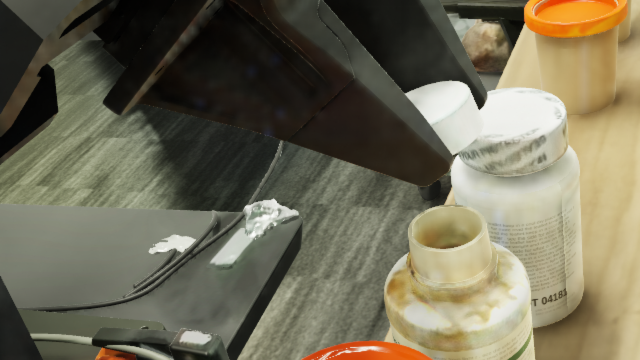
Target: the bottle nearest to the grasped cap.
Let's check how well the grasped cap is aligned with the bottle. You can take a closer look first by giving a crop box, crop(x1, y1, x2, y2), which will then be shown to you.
crop(340, 60, 550, 270)
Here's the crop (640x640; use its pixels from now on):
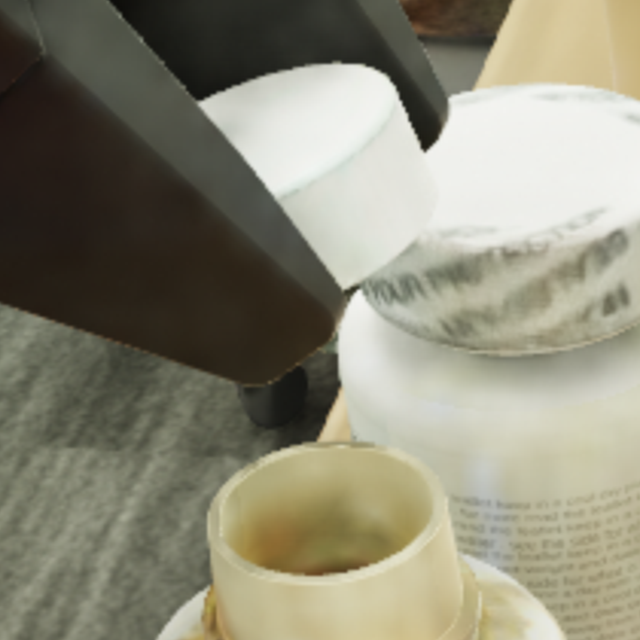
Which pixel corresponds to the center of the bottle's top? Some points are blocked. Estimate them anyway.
[325, 508]
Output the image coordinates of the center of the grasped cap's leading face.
[286, 247]
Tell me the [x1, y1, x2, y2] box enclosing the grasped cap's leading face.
[138, 164, 440, 336]
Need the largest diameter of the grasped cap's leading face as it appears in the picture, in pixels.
323
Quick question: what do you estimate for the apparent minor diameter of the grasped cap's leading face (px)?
131
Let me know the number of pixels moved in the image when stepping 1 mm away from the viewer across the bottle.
6.5
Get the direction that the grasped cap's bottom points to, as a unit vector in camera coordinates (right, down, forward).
[0.40, 0.83, 0.39]
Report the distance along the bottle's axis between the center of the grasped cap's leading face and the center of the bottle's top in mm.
28.0 mm
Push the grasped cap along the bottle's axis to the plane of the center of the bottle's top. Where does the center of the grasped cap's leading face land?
[324, 510]
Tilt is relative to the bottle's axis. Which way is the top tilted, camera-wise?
Away from the camera.
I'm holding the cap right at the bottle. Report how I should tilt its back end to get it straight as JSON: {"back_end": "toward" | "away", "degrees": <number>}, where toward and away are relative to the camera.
{"back_end": "toward", "degrees": 6}
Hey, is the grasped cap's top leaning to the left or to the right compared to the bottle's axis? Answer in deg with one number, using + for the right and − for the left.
-13
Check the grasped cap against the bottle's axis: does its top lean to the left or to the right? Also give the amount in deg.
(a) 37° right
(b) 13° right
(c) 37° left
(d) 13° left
d
